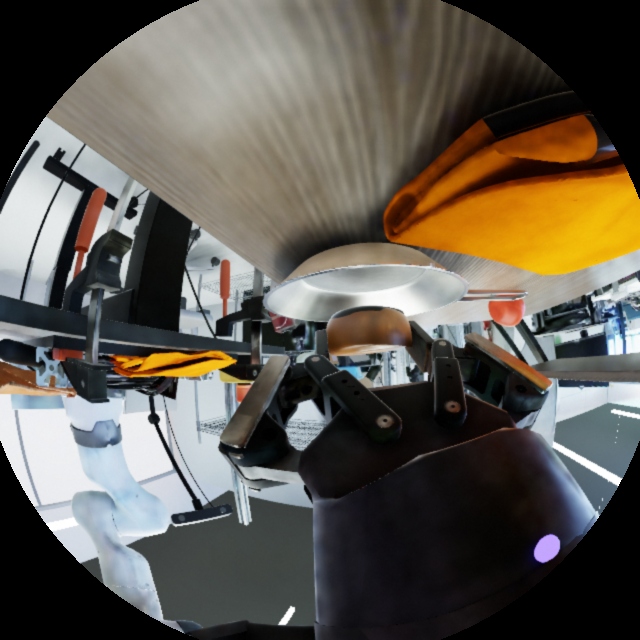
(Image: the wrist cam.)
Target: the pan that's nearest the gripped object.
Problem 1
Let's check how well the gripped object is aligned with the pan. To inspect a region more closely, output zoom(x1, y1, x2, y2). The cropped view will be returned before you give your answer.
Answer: zoom(170, 90, 540, 460)
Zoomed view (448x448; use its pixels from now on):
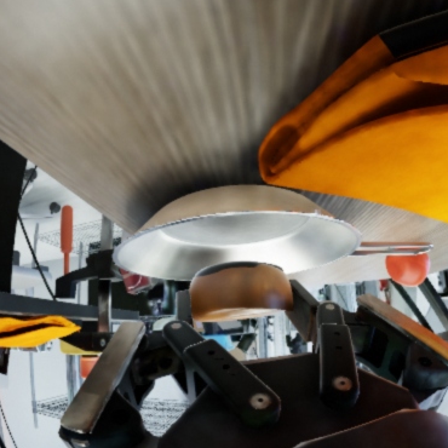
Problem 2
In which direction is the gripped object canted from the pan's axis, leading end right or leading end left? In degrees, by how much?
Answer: Left, 1°
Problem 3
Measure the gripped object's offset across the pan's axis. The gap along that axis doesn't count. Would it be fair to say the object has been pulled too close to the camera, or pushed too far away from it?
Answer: pushed
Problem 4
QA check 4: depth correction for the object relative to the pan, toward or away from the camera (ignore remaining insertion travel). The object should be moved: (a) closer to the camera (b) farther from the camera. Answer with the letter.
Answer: a
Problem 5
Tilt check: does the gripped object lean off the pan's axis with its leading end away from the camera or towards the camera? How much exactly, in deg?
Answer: Away, 2°
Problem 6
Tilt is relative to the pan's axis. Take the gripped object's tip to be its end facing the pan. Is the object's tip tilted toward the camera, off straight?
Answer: No.
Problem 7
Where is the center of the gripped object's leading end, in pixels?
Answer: x=238, y=268
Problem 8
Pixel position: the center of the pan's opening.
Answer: x=238, y=259
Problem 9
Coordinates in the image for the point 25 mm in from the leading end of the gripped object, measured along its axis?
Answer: x=242, y=311
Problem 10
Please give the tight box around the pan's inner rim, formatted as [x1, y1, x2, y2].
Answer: [118, 214, 354, 280]
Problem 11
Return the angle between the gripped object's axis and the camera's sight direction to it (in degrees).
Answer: 77°
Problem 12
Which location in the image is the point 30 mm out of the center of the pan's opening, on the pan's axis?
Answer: x=241, y=313
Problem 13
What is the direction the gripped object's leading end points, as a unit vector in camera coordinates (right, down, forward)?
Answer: [-0.05, -0.98, 0.21]
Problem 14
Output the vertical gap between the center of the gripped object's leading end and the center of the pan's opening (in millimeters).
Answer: 3 mm
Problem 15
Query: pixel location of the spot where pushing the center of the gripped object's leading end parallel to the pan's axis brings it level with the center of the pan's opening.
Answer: x=238, y=263
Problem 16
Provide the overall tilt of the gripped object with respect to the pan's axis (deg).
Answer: 2°
